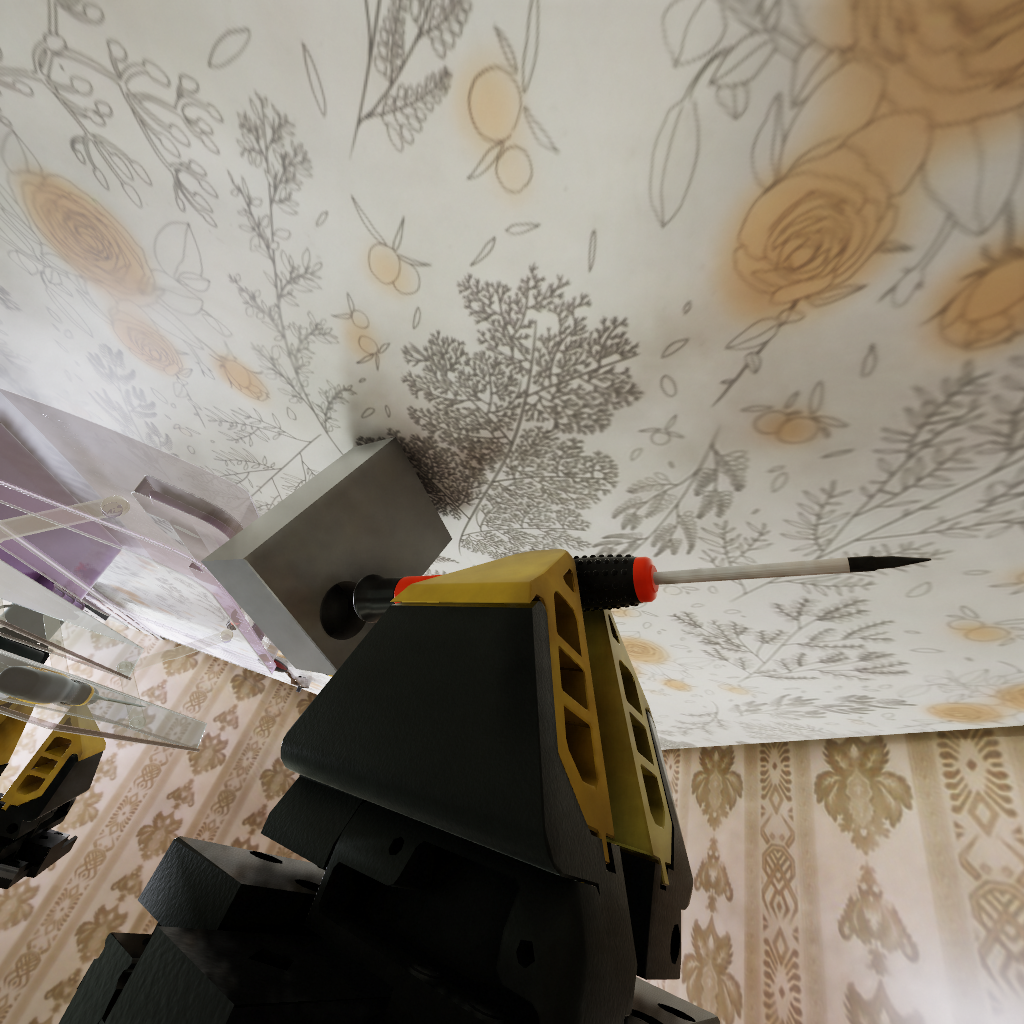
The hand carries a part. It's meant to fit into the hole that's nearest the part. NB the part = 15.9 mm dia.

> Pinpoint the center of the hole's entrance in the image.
(345, 610)
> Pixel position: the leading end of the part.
(369, 598)
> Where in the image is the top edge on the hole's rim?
(348, 580)
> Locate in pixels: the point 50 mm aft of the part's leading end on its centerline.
(494, 589)
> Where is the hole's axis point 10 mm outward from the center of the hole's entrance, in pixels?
(365, 611)
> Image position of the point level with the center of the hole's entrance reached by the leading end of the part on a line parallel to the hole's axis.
(353, 598)
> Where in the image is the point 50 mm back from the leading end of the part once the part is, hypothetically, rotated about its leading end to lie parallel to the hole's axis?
(489, 602)
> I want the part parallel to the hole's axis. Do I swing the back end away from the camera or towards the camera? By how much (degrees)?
towards, 3°
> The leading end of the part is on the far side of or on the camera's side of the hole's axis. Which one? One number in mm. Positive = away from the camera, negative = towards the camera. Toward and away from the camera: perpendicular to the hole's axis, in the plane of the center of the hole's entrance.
3
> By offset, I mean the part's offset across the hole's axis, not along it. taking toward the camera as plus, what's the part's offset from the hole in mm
-3 mm
